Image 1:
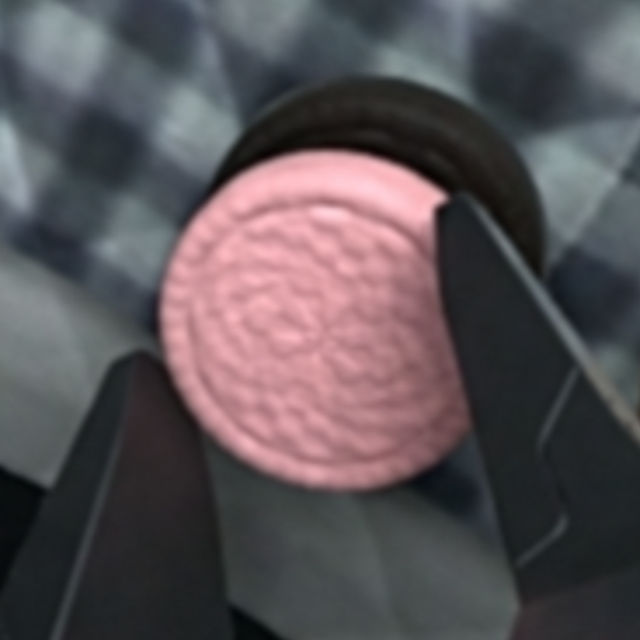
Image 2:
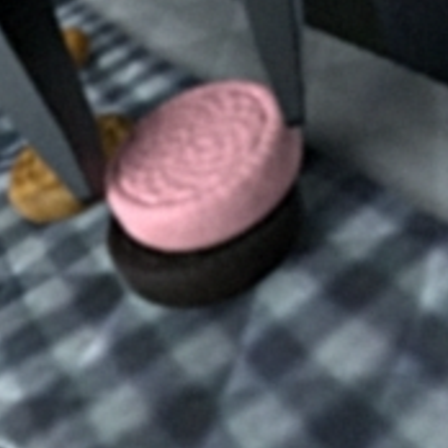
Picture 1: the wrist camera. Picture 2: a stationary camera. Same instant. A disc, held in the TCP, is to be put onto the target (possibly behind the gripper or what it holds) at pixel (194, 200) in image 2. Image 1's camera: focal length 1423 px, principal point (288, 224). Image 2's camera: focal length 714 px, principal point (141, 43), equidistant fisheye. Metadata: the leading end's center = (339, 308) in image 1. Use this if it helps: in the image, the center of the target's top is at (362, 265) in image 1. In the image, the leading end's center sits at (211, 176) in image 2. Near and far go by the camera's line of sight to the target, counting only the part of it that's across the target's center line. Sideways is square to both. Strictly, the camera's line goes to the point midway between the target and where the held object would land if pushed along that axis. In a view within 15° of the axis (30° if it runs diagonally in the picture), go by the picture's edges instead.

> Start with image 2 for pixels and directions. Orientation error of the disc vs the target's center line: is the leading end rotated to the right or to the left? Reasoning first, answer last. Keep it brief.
Leading end at (211, 176)
10 mm back along its center line: (190, 141)
If it were straight, that would be at (193, 138)
The difference has a component of 3.8 px to the left
At about 5.14 px/mm, that's 3.8 / 5.14 = 0.7 mm
Its back end leans asin(0.7 / 10) = 4° that way, so its leading end points to the right
Answer: right

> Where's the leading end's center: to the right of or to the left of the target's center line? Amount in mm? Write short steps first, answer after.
Leading end at (211, 176), target at (194, 200)
Gap along the axis ≈ 2.2 mm
Pushed straight on, it lands at (215, 185)
Its miss has a component of 25.3 px to the right
Scale that way ≈ 4.96 px/mm
Offset = 25.3 / 4.96 = 5.1 mm
Answer: right, 5.1 mm

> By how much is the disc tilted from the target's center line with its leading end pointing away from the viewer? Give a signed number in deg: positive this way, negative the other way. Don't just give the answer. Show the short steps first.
If it were straight, the disc would be seen about 57° from end-on
It's seen about 54° from end-on
Its back end leans 57 - 54 = 3° toward the viewer, so its leading end points away from the viewer
Answer: 3

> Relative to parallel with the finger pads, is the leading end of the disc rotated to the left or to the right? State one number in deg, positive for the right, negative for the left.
0

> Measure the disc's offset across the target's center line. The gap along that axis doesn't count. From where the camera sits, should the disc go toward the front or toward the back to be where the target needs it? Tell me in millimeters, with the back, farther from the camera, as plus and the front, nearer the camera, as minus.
-1.7 mm

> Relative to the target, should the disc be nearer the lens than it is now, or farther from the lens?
Nearer
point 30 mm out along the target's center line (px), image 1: (298, 392)
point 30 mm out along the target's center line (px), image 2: (133, 77)
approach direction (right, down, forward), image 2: [0.40, 0.84, 0.36]
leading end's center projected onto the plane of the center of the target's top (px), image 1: (344, 300)

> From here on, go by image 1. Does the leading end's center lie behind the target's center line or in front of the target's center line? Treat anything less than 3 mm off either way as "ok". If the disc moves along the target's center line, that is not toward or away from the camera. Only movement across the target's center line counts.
behind

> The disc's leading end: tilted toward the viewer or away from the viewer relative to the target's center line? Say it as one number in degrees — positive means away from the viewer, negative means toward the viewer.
5

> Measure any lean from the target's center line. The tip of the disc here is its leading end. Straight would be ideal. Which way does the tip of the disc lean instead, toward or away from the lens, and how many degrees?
Away from the lens, 5°
